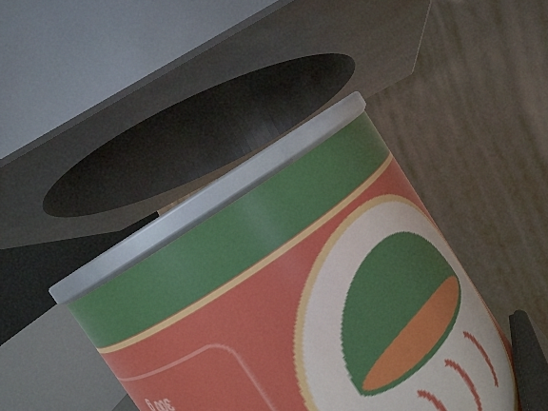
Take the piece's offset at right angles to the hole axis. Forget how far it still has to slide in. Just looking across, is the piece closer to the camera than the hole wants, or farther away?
closer

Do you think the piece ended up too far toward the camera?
Yes

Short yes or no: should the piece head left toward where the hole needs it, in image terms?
No

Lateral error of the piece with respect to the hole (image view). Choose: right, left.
Left

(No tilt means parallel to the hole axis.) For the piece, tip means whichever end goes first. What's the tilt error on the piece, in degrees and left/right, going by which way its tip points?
7° left

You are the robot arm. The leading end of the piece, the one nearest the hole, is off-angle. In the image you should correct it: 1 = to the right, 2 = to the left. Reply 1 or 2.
1

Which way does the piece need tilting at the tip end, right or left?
Right

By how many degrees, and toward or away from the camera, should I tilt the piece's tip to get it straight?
8 degrees, away from the camera.

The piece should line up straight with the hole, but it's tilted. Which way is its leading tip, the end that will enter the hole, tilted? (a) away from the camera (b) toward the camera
b

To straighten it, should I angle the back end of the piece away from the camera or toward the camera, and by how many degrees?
Toward the camera, 8 degrees
